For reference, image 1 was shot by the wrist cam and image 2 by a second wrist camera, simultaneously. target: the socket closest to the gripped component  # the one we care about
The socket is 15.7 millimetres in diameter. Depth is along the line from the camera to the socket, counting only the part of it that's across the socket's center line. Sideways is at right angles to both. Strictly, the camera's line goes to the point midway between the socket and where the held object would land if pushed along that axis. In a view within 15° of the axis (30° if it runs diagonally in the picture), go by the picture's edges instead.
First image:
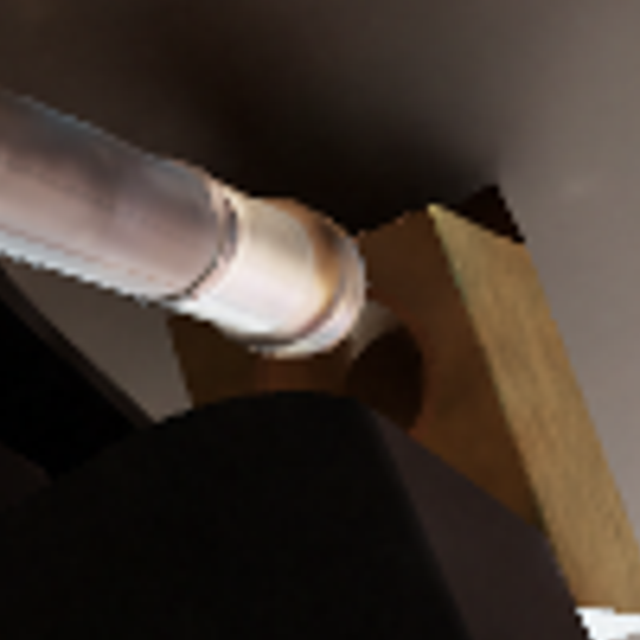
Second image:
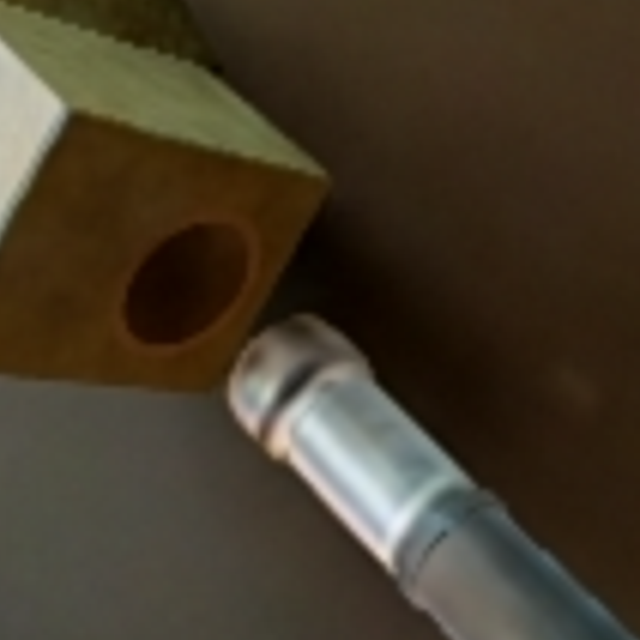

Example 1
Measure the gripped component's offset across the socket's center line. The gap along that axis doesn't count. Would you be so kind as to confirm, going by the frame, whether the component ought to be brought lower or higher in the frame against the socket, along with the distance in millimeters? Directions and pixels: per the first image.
Lower, 7 mm
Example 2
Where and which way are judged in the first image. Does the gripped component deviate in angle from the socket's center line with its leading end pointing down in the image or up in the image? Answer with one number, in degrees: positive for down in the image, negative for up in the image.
1
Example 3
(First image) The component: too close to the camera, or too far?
Too far
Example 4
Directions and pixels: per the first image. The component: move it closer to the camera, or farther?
Closer
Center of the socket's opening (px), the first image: [345, 381]
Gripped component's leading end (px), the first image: [303, 287]
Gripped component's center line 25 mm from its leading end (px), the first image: [190, 243]
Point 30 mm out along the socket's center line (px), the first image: [214, 342]
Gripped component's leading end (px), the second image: [274, 360]
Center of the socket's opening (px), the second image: [188, 284]
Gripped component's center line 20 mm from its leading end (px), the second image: [386, 478]
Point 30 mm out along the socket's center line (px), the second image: [352, 456]
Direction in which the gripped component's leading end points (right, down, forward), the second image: [-0.64, -0.44, 0.63]
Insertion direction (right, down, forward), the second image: [-0.64, -0.43, 0.63]
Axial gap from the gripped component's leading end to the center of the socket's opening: 10 mm
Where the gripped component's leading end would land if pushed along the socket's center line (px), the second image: [224, 310]
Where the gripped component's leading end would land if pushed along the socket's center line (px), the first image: [343, 301]
